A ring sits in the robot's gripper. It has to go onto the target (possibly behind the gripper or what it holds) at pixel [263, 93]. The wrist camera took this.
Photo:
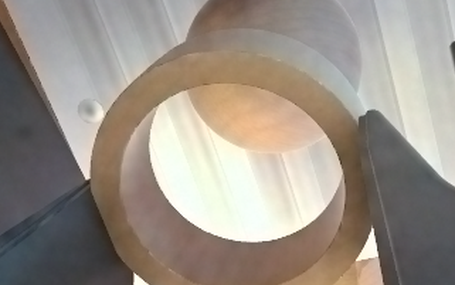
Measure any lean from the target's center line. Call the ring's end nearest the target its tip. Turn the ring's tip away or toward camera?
toward
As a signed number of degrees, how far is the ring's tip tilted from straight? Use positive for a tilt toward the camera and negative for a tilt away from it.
-3°
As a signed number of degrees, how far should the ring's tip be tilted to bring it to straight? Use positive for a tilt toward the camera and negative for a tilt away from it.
+3°
